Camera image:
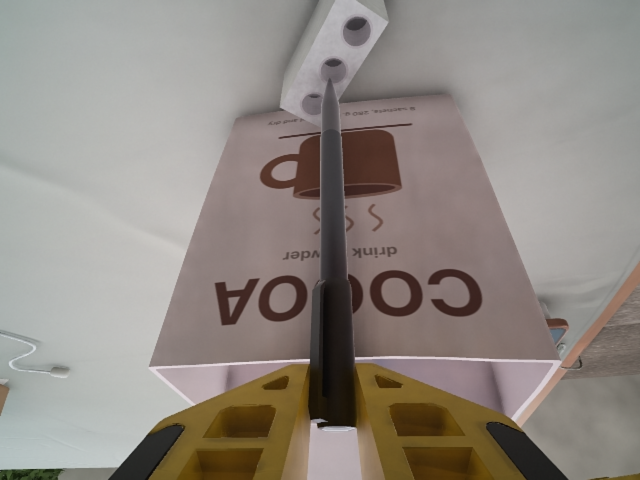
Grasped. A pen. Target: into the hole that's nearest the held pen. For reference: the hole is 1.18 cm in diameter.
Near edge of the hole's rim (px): [333, 58]
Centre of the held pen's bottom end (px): [329, 78]
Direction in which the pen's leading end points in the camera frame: [0.01, -0.83, 0.56]
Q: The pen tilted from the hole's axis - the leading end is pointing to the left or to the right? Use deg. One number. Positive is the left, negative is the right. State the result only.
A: 0
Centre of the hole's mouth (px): [333, 71]
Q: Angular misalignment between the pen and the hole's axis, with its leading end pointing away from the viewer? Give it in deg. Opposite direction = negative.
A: -5
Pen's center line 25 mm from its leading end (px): [330, 111]
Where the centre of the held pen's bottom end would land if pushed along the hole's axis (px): [329, 78]
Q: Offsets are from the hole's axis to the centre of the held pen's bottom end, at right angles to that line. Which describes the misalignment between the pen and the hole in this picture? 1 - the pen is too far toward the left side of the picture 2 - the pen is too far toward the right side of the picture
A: 1
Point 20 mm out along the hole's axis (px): [334, 93]
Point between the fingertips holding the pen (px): [332, 379]
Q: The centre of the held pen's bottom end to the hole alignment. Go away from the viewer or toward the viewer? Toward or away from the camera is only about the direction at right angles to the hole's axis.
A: Toward
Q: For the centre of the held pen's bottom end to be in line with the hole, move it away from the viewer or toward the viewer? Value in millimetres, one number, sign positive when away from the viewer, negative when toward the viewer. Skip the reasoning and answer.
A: -3.4
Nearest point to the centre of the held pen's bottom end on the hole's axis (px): [333, 71]
